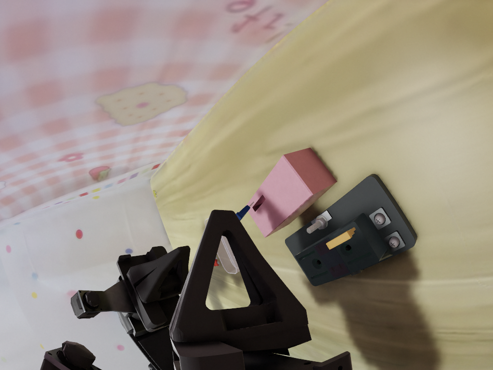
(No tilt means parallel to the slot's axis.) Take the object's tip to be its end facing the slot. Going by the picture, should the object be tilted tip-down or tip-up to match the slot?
tip-down
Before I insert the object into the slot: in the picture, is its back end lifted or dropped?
Dropped
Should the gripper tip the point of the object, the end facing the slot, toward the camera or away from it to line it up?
Toward the camera
